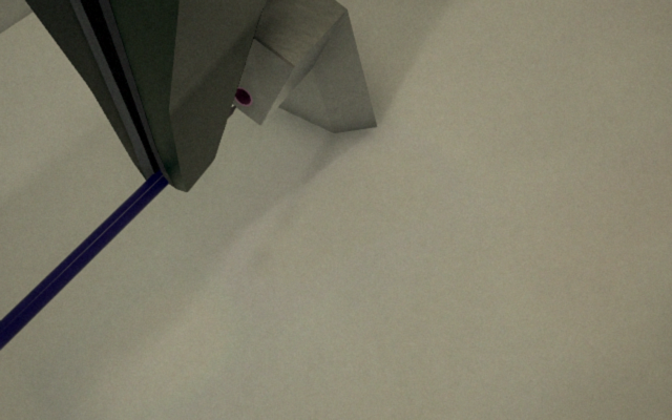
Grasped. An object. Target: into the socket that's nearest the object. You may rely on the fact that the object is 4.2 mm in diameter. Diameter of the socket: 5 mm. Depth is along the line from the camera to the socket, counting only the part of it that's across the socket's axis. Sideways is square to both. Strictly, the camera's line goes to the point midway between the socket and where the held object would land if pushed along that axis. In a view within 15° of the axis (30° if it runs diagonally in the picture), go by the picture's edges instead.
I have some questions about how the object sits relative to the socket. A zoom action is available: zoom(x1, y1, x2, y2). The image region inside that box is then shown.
zoom(190, 20, 300, 130)
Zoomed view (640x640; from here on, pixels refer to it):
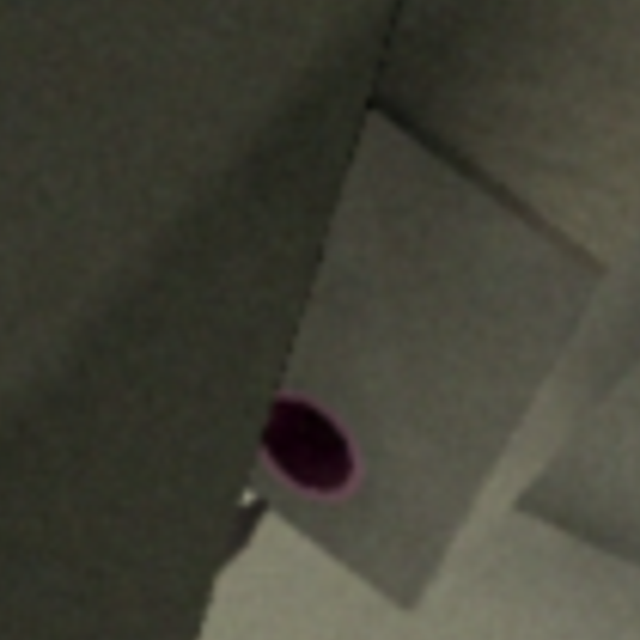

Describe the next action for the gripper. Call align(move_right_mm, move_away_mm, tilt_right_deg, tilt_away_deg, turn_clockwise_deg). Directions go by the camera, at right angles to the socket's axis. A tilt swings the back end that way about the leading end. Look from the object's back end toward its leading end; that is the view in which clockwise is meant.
align(-0.4, 6.5, 2, -1, 0)
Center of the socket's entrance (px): (305, 445)
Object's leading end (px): (262, 503)
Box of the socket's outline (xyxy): [258, 398, 353, 491]
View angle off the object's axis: 52 degrees
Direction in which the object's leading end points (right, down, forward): [0.49, -0.63, 0.60]
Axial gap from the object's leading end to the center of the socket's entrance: 10 mm
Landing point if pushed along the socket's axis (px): (377, 382)
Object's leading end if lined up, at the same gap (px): (191, 564)
